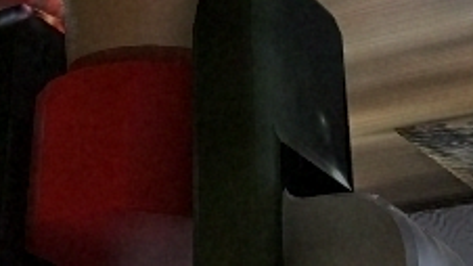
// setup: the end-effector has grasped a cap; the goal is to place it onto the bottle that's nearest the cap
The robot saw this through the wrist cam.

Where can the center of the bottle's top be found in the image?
(152, 74)
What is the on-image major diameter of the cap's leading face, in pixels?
225 px
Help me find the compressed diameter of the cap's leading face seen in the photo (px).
90 px
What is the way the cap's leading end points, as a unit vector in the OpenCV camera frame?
[0.03, -0.87, 0.50]
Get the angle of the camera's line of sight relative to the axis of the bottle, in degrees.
72°
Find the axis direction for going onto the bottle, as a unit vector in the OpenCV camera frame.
[0.01, -0.92, 0.40]
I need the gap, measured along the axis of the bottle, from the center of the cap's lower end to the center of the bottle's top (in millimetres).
3 mm
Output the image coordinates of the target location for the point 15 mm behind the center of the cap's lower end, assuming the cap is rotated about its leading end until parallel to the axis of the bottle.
(147, 252)
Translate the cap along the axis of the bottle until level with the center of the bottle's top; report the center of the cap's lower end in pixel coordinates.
(148, 85)
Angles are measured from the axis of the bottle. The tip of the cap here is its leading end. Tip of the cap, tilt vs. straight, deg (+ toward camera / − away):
-7°
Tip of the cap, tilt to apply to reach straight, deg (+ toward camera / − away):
7°
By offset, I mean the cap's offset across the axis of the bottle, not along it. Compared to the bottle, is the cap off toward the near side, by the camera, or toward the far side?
Toward the far side, 4 mm.
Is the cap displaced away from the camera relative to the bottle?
Yes
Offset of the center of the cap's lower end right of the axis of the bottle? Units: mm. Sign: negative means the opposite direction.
0
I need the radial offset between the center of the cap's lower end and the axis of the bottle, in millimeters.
4 mm
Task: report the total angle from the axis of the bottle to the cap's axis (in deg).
7°
